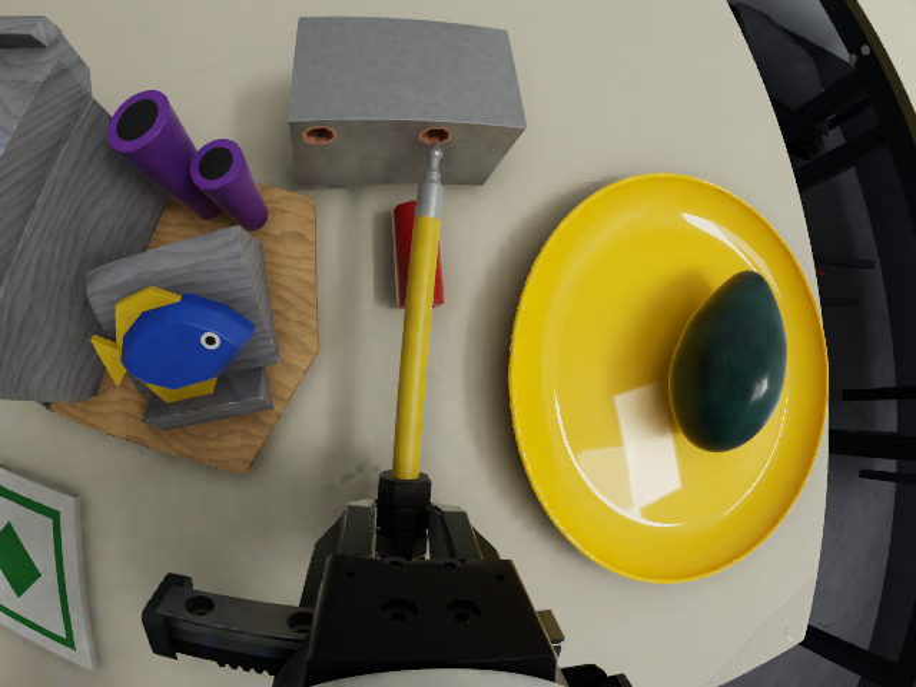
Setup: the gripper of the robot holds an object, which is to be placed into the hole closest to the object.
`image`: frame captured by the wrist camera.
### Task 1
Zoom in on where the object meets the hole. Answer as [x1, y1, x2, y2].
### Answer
[360, 80, 510, 230]
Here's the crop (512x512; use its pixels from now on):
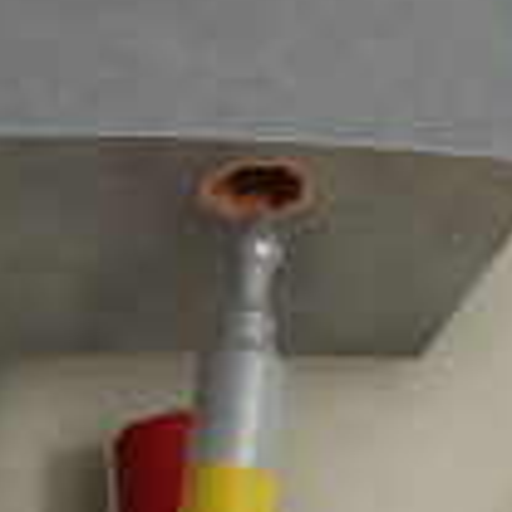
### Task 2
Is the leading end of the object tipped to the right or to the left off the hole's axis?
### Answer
Right
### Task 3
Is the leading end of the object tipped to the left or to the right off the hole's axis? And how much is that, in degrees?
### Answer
10.3° right
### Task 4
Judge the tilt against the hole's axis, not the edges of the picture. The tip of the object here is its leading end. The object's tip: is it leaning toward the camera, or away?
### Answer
toward
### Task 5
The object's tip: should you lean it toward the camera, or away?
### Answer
away
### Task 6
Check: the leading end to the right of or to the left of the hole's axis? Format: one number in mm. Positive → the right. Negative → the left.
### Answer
0
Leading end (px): (257, 215)
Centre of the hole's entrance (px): (256, 190)
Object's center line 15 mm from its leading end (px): (243, 341)
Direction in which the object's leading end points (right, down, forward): [0.09, -1.00, 0.03]
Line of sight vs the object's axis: 63.5°
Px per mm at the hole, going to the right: 9.3
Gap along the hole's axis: 3 mm
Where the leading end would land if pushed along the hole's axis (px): (255, 189)
